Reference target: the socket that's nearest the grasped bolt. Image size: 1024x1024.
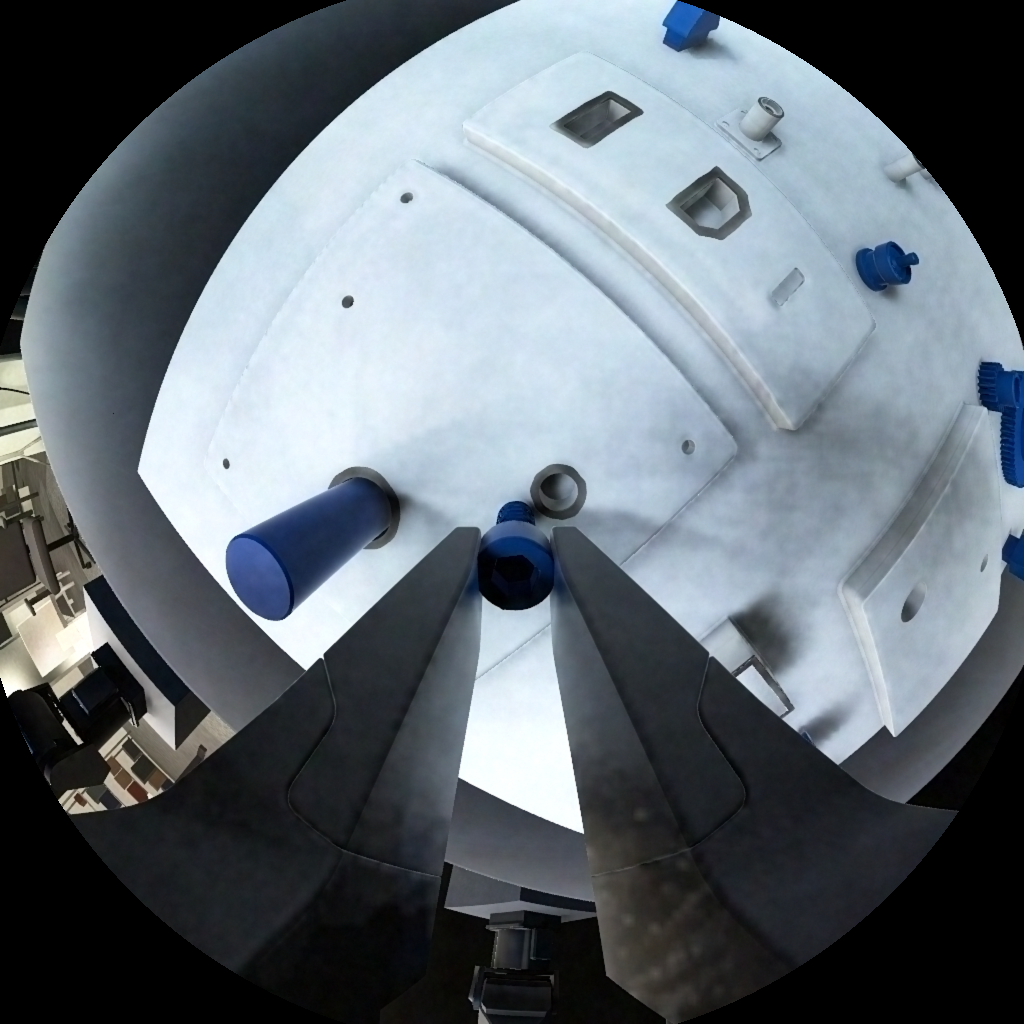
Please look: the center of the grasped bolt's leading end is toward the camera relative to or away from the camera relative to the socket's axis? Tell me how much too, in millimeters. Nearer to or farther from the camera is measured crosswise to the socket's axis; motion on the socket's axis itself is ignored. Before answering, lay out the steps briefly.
Leading end at [516, 517], socket at [558, 492]
Gap along the axis ≈ 2.2 mm
Pushed straight in, it lands at [516, 514]
Its miss has a component of 26.0 px away from the camera
Scale that way ≈ 4.24 px/mm
Offset = 26.0 / 4.24 = 6.1 mm
=> away, 6.1 mm
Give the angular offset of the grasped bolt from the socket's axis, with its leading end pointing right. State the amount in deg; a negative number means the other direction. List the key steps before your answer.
Leading end at [516, 517]
20 mm back along its center line: [515, 553]
If it were straight, that would be at [506, 553]
The difference has a component of 8.6 px right
At about 5.75 px/mm, that's 8.6 / 5.75 = 1.5 mm
Its back end leans asin(1.5 / 20) = 4° that way, so its leading end points left
=> -4
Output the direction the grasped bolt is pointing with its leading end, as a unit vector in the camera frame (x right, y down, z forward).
[0.01, -0.30, 0.95]
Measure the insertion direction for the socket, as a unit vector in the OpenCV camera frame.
[0.09, -0.29, 0.95]
